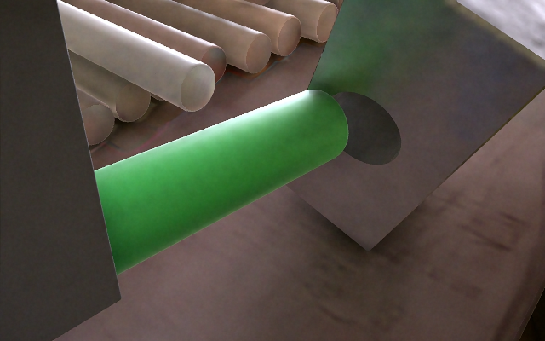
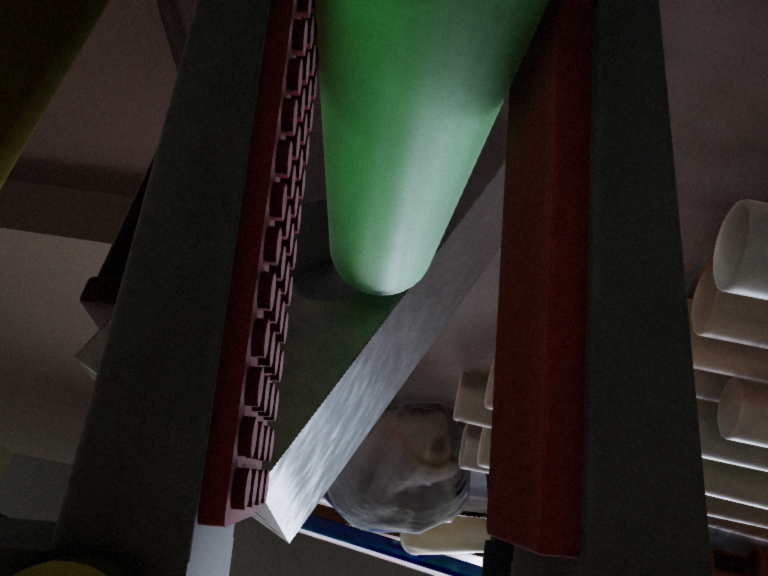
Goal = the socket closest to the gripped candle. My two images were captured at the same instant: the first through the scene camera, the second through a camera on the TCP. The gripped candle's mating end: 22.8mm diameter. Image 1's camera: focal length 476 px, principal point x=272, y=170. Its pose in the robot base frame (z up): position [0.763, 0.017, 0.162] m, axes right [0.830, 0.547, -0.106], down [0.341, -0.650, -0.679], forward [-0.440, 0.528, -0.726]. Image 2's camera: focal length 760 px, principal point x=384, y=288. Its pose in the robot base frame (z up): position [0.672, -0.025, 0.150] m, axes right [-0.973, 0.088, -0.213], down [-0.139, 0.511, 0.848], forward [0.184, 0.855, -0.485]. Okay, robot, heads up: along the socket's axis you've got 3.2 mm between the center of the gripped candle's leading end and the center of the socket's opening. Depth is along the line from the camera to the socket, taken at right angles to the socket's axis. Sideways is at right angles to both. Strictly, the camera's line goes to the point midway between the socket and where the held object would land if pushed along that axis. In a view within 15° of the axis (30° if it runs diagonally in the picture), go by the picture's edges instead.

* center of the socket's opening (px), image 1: x=360, y=129
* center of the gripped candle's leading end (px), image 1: x=320, y=124
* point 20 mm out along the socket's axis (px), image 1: x=323, y=170
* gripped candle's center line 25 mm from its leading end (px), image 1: x=263, y=150
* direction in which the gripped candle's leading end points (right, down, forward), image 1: [0.71, -0.35, 0.61]
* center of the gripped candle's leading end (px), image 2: x=381, y=246
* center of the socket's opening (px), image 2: x=326, y=247
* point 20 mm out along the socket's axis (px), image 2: x=319, y=194
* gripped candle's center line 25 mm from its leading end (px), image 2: x=388, y=210
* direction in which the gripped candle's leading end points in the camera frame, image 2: [-0.05, 0.22, 0.97]
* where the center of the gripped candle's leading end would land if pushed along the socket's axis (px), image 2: x=381, y=253
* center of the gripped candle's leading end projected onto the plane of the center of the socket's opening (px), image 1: x=326, y=118
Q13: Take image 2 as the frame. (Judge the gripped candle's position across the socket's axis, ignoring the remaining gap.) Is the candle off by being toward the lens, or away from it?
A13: Toward the lens, 2.7 mm.
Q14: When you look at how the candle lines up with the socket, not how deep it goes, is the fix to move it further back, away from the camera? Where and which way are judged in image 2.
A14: Yes
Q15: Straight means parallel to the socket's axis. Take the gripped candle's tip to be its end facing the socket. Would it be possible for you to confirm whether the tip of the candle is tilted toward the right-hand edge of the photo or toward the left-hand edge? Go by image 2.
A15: It is tilted toward the left-hand edge.
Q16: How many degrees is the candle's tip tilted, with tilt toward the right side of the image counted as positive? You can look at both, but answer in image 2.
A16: -2°
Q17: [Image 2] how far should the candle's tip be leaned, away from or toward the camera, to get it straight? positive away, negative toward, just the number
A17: -18°
